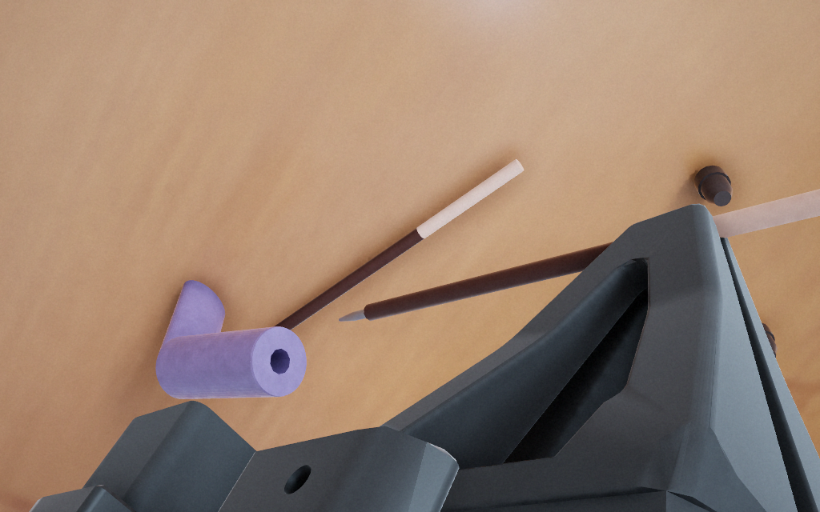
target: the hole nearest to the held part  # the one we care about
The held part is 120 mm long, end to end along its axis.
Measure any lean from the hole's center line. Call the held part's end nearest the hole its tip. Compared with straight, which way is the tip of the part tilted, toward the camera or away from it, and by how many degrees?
Away from the camera, 5°

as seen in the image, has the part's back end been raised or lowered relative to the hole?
it's been raised.

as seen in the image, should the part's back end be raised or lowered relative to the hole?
it should be lowered.

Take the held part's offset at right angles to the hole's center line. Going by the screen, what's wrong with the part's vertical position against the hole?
It's high

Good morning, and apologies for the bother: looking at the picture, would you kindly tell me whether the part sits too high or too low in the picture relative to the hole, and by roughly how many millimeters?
Too high, by 9 mm

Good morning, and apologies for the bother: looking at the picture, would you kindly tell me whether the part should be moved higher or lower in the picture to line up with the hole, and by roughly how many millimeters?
Lower, by 9 mm

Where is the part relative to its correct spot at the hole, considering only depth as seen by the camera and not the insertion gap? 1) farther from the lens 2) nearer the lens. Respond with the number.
1

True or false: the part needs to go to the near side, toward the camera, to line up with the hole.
True
